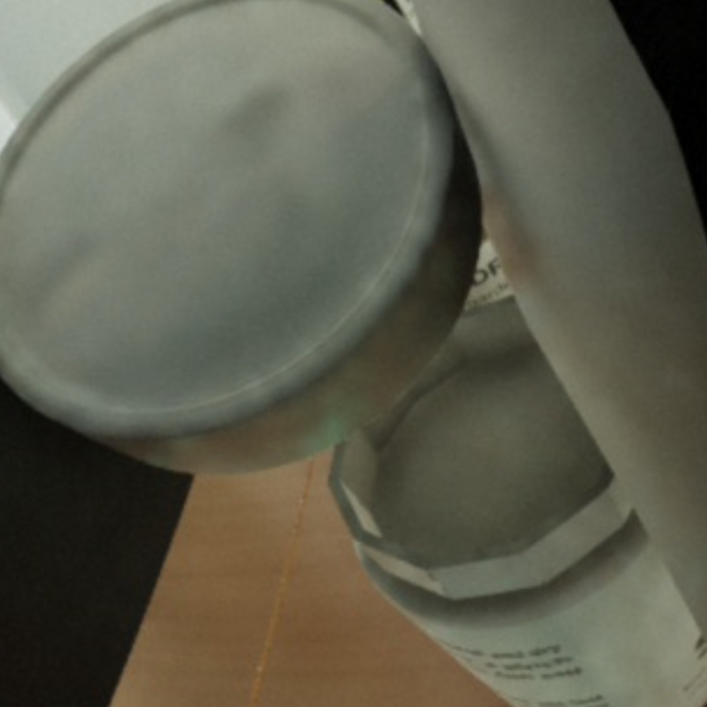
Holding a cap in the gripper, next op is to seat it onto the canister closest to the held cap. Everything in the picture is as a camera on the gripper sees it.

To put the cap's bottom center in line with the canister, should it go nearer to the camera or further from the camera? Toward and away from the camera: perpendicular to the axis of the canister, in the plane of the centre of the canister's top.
nearer

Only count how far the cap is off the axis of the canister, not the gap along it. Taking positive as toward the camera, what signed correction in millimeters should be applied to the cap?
+3.1 mm

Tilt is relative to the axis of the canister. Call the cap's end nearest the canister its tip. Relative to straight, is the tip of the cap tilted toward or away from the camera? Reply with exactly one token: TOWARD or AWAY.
AWAY

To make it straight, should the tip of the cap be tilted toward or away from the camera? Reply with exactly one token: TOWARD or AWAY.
TOWARD
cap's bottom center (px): (242, 241)
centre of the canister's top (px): (479, 418)
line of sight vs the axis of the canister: 41°
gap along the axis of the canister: 33.1 mm
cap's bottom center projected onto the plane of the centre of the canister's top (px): (399, 449)
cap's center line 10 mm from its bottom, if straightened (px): (179, 153)
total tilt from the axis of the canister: 25°
